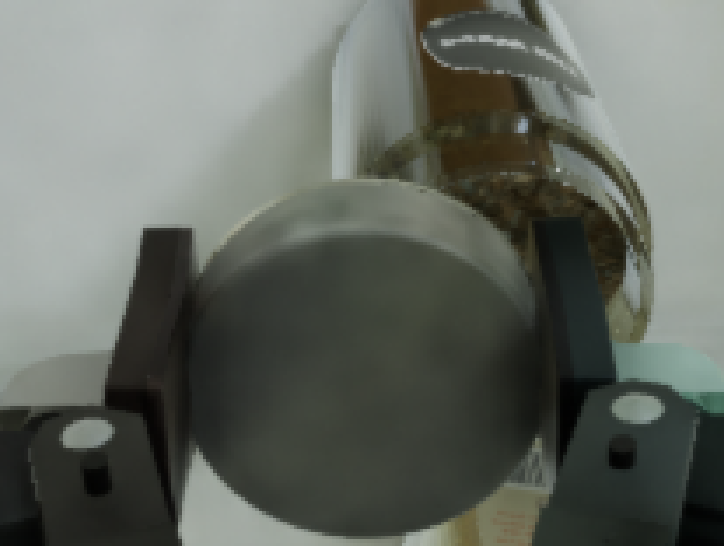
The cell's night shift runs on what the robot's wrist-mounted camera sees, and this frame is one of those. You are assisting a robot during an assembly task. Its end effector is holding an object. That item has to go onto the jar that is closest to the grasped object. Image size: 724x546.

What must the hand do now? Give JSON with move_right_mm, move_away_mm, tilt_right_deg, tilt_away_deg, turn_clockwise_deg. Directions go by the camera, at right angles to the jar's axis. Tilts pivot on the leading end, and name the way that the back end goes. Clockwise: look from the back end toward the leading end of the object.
{"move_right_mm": 18.1, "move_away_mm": -1.0, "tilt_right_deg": 2, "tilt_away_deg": -2, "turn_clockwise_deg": 0}

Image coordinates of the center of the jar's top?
(503, 301)

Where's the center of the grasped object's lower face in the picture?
(365, 335)

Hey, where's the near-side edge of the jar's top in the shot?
(487, 161)

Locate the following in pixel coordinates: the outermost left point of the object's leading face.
(190, 356)

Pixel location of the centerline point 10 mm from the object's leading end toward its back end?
(365, 377)

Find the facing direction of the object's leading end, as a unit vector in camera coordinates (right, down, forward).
[-0.01, -0.45, 0.89]

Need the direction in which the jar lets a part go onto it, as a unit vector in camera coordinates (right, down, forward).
[-0.03, -0.42, 0.91]

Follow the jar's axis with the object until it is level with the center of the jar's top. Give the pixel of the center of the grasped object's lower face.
(364, 326)

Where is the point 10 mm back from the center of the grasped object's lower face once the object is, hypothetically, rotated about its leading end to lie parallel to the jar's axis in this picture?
(366, 375)
